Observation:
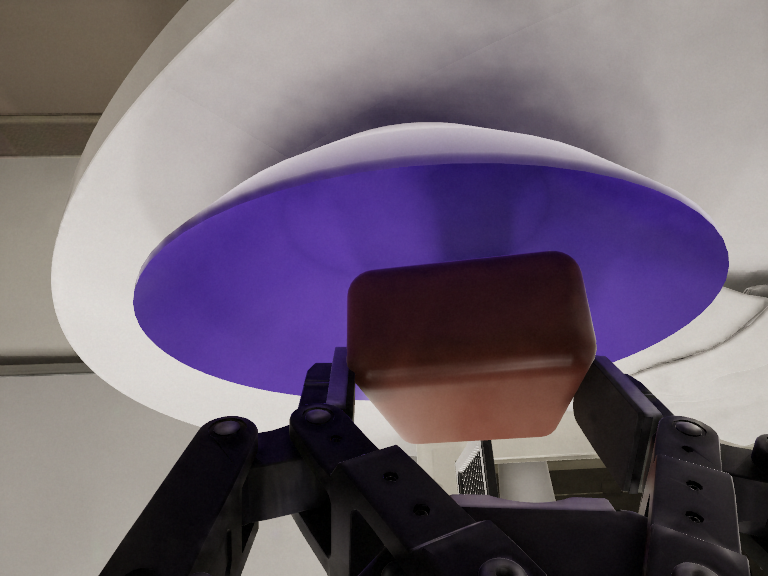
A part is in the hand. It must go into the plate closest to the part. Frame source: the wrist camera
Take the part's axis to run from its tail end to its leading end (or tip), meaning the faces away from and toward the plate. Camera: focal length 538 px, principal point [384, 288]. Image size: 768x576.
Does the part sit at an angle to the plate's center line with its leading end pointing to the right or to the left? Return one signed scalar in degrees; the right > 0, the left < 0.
1
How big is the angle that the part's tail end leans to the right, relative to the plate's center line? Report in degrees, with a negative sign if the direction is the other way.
-1
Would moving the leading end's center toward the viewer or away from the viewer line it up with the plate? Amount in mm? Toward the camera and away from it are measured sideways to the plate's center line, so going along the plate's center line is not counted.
Away, 10.9 mm
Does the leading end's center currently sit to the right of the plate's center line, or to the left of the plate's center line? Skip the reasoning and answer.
Right
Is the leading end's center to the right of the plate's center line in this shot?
Yes
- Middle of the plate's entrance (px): [423, 331]
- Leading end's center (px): [465, 318]
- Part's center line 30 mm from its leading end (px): [473, 402]
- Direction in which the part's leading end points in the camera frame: [-0.03, -0.90, 0.44]
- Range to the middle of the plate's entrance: 20.4 cm
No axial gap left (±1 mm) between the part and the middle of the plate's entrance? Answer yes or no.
Yes
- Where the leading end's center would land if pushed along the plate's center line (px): [464, 316]
